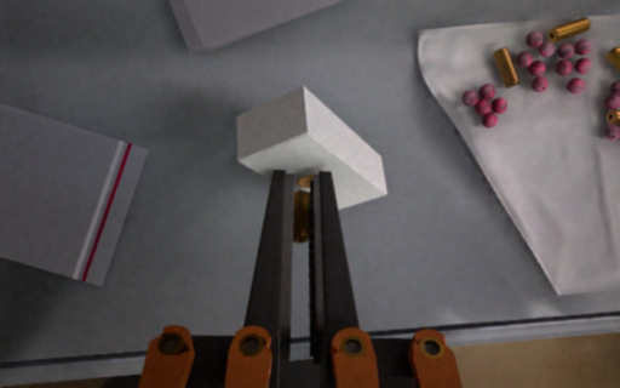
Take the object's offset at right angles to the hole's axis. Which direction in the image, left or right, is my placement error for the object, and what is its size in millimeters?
Left, 5 mm

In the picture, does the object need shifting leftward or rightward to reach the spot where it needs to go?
It needs shifting rightward.

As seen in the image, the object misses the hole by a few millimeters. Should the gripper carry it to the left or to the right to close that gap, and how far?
To the right, 5 mm

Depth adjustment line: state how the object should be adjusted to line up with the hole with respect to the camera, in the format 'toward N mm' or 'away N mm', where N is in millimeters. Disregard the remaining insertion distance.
toward 3 mm

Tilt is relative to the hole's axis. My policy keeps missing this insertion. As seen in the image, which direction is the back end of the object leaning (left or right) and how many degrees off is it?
Left, 7.6 degrees

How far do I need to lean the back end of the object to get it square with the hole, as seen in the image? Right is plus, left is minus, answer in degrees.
7.6°

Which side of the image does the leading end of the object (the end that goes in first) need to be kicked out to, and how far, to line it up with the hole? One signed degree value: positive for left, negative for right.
7.6°
